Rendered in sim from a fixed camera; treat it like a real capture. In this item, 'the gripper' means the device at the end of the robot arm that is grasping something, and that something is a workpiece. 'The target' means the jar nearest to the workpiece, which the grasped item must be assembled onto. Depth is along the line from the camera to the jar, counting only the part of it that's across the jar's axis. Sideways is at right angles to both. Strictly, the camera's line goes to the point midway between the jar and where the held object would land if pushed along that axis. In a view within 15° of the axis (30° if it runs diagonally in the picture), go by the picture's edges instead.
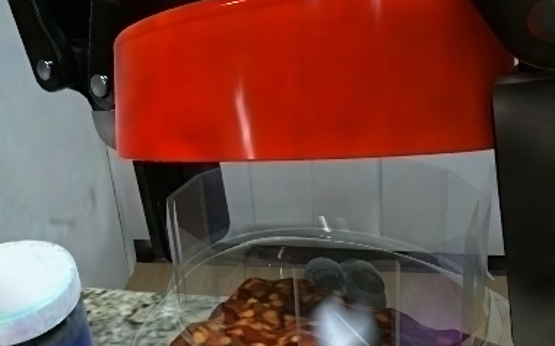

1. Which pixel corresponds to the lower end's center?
(283, 149)

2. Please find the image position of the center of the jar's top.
(304, 197)

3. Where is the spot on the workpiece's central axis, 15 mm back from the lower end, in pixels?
(282, 62)

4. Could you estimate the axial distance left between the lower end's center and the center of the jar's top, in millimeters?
11.5

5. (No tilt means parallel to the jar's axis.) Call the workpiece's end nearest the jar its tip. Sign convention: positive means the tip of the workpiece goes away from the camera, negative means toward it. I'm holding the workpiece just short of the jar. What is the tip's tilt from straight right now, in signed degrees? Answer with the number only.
-17

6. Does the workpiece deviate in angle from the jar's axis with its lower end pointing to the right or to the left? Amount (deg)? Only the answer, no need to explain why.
3 degrees left

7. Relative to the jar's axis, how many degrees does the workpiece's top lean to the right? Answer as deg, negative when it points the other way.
3

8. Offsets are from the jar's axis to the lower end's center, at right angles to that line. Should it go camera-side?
No.
